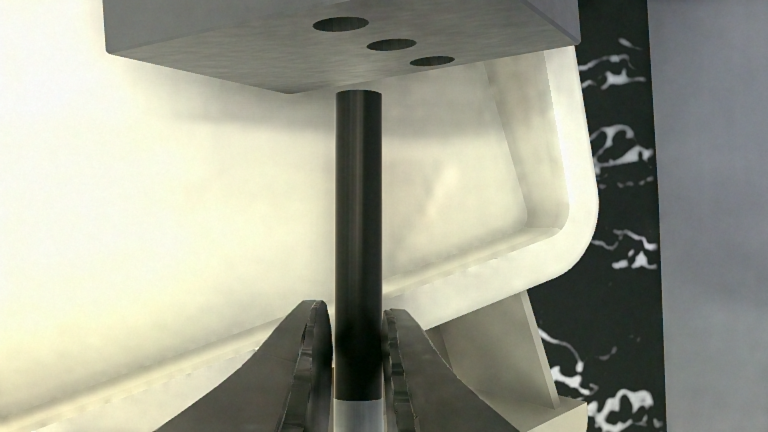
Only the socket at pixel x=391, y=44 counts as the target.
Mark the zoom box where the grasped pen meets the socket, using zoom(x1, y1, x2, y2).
zoom(230, 0, 550, 320)
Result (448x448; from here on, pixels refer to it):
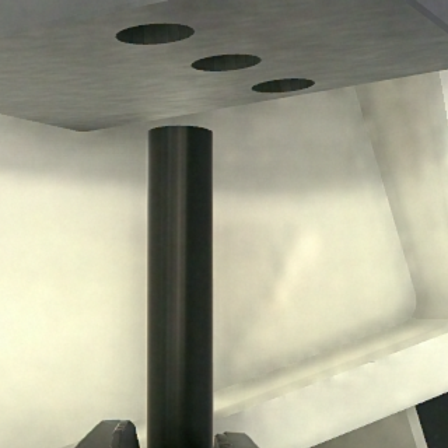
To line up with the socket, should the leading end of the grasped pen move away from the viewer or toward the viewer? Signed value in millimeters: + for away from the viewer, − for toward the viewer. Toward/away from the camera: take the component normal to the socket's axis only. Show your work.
Leading end at (179, 132), socket at (226, 62)
Gap along the axis ≈ 9.5 mm
Pushed straight in, it lands at (174, 63)
Its miss has a component of 3.0 px toward the viewer
Scale that way ≈ 1.71 px/mm
Offset = 3.0 / 1.71 = 1.8 mm
Answer: 1.8
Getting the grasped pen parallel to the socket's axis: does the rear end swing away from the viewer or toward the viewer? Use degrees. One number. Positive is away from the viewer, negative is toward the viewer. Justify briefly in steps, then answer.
If it were straight, the grasped pen would be seen about 80° from end-on
It's seen about 78° from end-on
Its rear end leans 80 - 78 = 2° toward the viewer, so its leading end points away from the viewer
Answer: 2
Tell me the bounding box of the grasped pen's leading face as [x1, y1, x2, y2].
[147, 125, 212, 139]
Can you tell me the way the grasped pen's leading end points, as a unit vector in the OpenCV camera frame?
[0.00, -1.00, 0.07]
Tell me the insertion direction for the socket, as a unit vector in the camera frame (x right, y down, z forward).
[-0.08, -1.00, 0.03]
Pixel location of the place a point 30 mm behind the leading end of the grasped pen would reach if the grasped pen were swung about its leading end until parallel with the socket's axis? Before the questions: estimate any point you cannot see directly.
(196, 352)
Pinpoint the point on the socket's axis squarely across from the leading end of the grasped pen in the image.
(231, 131)
